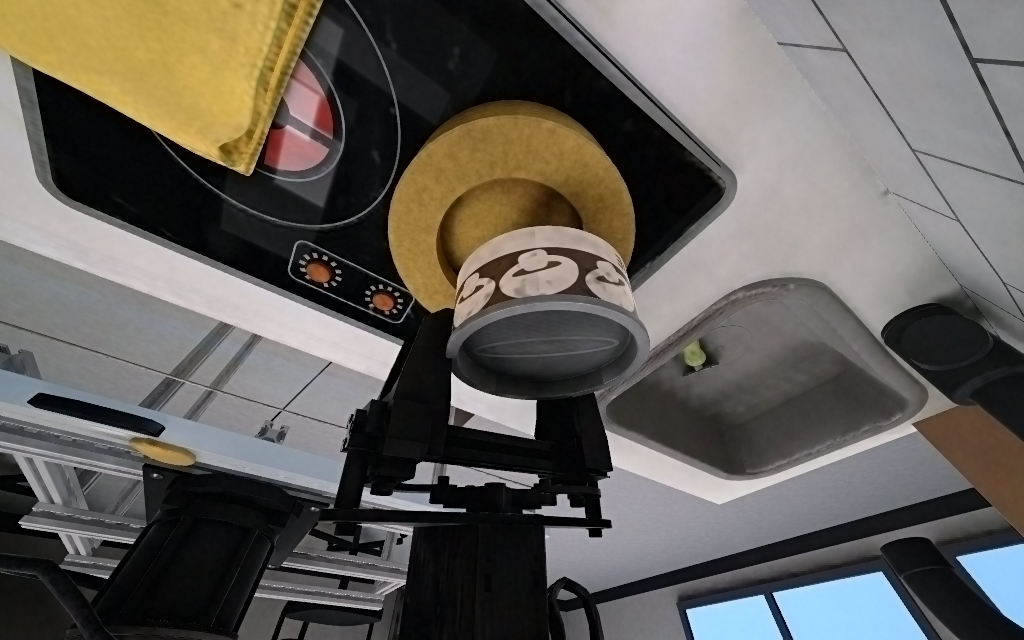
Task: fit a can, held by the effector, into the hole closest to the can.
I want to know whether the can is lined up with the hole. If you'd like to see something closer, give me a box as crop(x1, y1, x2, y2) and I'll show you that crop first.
crop(370, 50, 740, 420)
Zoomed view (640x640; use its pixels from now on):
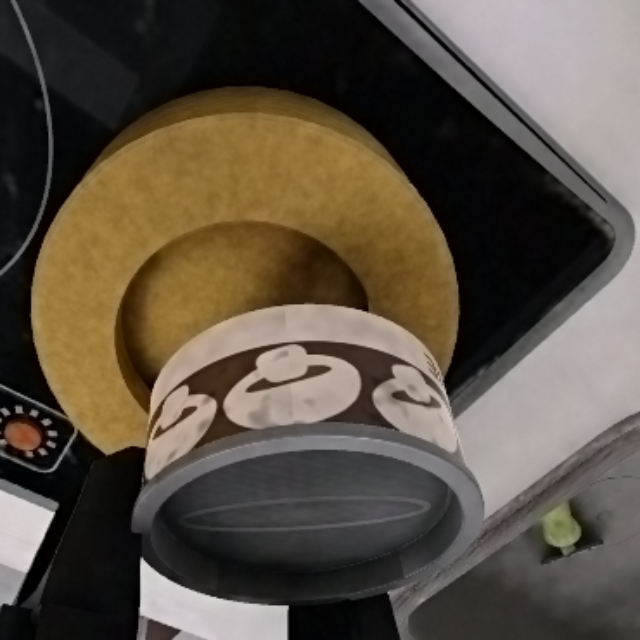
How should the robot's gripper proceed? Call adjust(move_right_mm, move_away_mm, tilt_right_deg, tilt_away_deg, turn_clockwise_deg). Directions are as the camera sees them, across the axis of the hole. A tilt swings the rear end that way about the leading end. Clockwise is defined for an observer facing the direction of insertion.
adjust(-11.0, -2.4, 0, -14, 0)
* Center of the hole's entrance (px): [245, 353]
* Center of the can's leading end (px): [294, 417]
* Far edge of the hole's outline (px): [252, 452]
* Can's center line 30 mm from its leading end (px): [304, 537]
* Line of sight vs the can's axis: 50.6°
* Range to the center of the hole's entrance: 15.1 cm
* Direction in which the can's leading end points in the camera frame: [-0.01, -0.82, 0.57]
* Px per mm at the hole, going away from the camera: 3.5
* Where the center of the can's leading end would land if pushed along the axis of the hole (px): [288, 358]
